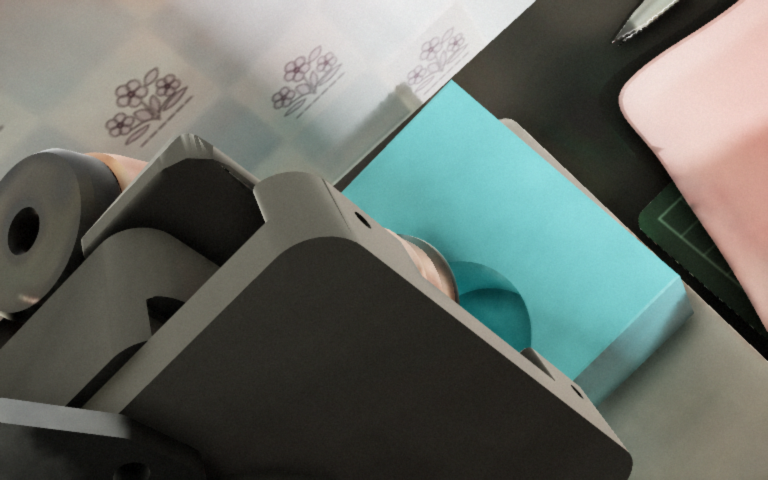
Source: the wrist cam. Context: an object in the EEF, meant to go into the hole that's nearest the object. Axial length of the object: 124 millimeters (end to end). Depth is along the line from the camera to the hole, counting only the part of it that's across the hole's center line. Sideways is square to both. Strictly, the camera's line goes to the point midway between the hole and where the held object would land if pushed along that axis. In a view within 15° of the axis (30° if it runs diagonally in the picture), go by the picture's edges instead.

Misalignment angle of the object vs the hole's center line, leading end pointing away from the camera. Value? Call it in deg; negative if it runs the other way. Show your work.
Leading end at (391, 313)
50 mm back along its center line: (285, 289)
If it were straight, that would be at (312, 267)
The difference has a component of 13.5 px further from the camera
At about 3.37 px/mm, that's 13.5 / 3.37 = 4.0 mm
Its tail end leans asin(4.0 / 50) = 5° that way, so its leading end points nearer to the camera
Answer: -5
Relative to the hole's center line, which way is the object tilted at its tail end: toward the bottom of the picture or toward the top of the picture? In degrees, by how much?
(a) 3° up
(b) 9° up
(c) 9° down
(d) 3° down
c
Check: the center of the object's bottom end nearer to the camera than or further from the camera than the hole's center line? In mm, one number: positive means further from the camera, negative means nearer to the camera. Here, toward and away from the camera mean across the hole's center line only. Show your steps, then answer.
Leading end at (391, 313), hole at (450, 340)
Gap along the axis ≈ 7.4 mm
Pushed straight in, it lands at (401, 319)
Its miss has a component of 53.4 px further from the camera
Scale that way ≈ 3.05 px/mm
Offset = 53.4 / 3.05 = 17.5 mm
Answer: 17.5
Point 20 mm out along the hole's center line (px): (426, 326)
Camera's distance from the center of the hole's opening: 25.5 cm
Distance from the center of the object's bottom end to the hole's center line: 17.6 mm
